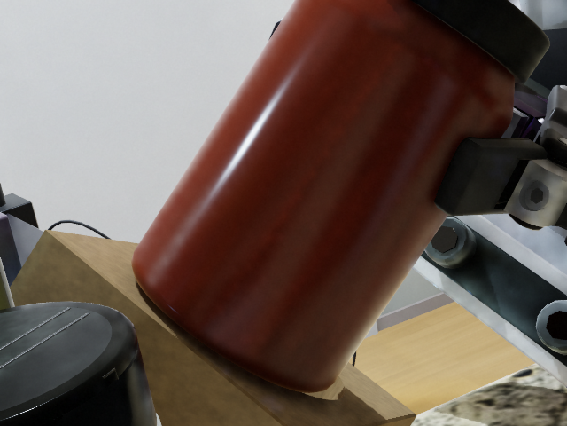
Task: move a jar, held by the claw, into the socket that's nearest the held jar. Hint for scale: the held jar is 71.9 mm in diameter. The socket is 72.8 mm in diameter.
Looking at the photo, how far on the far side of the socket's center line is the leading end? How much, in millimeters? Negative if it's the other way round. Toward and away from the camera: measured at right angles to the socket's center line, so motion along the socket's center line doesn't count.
-15.3

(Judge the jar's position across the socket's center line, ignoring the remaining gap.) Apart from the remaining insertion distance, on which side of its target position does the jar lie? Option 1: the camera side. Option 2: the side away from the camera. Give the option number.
1

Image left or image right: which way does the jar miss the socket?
Image left

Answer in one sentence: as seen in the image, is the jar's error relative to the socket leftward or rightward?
Its error is leftward.

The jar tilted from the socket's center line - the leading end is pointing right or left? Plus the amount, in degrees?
0°

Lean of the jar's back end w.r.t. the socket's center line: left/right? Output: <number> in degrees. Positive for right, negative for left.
0

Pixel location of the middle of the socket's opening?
(248, 329)

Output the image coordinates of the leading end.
(227, 327)

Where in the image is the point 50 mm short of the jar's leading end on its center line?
(317, 189)

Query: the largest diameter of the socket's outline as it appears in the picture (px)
231 px

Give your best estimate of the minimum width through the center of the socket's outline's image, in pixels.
56 px

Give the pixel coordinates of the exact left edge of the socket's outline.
(152, 266)

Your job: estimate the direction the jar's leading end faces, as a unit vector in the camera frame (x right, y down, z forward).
[-0.55, 0.83, 0.13]

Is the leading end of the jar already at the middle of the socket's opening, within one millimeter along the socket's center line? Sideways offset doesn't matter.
yes

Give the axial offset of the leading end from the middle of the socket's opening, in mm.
0.7 mm

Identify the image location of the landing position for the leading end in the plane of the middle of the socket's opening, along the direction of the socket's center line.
(225, 329)
